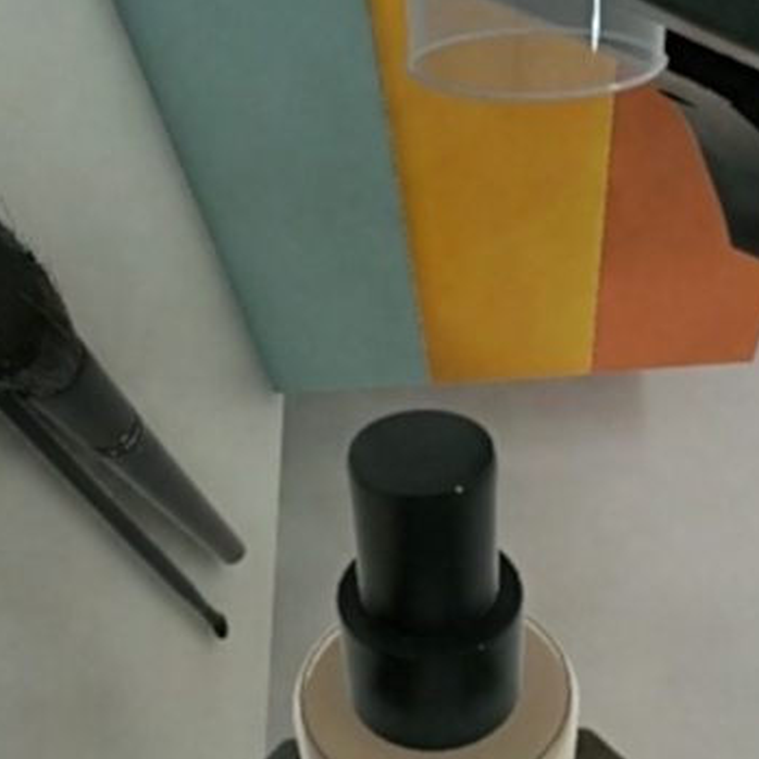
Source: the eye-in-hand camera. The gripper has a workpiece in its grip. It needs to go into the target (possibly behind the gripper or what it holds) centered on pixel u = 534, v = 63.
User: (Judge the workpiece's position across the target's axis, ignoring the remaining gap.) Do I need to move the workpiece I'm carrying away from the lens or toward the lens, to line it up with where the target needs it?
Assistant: I need to move it away from the lens.
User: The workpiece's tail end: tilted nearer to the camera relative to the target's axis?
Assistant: no
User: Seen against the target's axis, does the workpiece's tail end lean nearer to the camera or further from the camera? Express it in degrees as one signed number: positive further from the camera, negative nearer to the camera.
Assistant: 2
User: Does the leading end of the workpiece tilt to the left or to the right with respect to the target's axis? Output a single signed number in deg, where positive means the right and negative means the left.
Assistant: 0
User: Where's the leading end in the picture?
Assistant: [420, 446]
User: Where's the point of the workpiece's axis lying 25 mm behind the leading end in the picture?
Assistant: [430, 614]
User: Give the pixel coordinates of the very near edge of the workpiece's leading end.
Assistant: [418, 494]
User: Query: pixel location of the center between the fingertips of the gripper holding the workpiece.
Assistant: [434, 727]
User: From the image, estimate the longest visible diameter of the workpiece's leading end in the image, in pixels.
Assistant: 155 px
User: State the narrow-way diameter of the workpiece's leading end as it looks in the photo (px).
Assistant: 91 px
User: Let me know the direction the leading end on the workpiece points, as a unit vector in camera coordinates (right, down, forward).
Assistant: [-0.03, -0.74, -0.67]
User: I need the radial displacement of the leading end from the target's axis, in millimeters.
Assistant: 14.3 mm
